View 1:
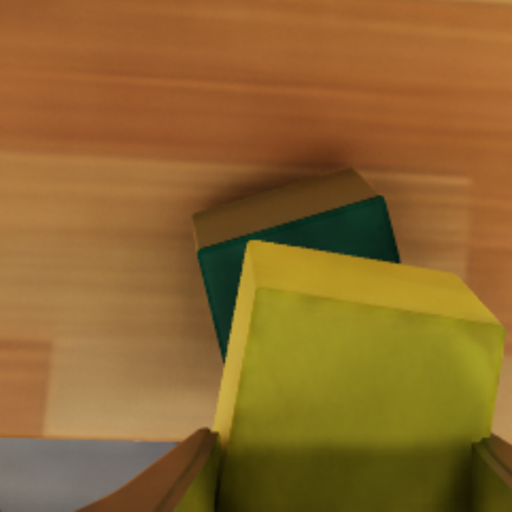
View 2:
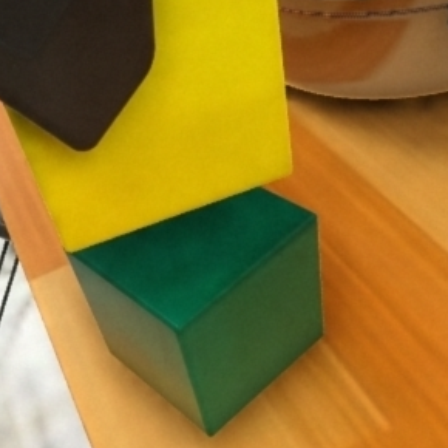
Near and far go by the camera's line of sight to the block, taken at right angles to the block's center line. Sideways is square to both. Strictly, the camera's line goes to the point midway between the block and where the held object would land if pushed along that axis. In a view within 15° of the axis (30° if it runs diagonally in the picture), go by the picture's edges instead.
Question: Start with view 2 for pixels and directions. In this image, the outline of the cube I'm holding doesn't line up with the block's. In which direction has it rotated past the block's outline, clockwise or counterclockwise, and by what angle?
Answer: Clockwise, 24°.
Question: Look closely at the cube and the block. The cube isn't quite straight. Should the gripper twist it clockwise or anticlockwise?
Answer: anticlockwise
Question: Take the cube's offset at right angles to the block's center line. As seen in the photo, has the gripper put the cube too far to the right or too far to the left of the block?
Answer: It has put it too far to the left.
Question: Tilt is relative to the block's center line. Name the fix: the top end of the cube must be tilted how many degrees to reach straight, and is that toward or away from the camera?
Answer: 2 degrees toward the camera
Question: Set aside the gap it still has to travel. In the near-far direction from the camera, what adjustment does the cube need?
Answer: Move it farther from the camera.
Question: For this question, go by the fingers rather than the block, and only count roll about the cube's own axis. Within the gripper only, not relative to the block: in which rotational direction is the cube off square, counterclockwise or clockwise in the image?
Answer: Clockwise
